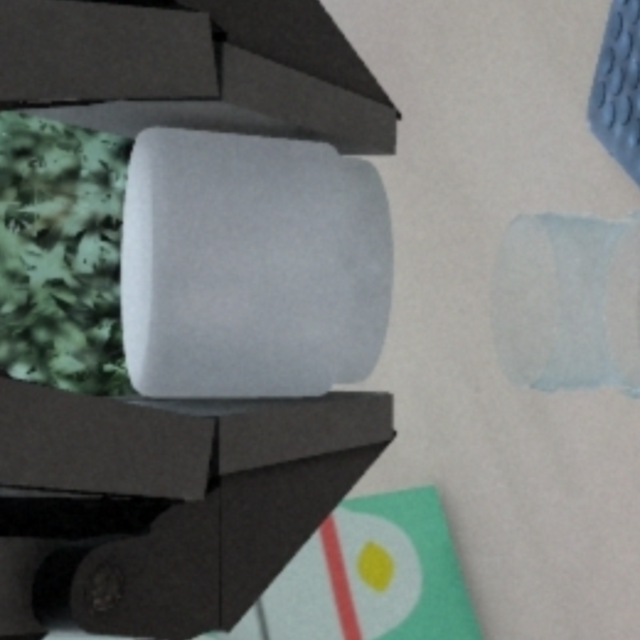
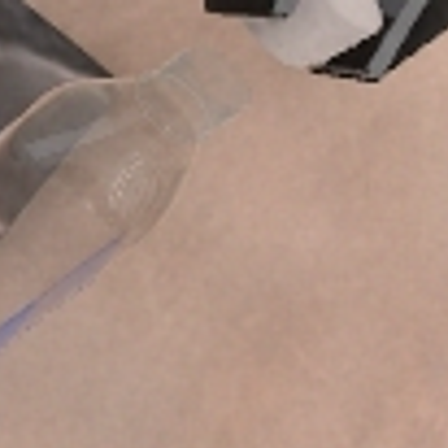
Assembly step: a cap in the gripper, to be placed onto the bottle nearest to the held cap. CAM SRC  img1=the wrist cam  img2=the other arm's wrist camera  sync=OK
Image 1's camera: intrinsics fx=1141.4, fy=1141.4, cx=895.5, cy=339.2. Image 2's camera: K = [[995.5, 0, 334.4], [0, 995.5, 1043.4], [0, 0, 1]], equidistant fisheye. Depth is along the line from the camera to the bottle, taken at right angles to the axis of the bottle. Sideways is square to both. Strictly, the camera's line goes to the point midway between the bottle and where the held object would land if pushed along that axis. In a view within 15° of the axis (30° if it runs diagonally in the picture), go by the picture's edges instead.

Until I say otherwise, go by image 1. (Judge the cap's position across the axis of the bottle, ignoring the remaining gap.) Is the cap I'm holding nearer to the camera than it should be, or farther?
It's nearer than it should be.

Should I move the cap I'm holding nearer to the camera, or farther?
I should move it farther.

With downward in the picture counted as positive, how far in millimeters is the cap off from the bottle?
-3 mm

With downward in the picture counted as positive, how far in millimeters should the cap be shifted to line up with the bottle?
+3 mm
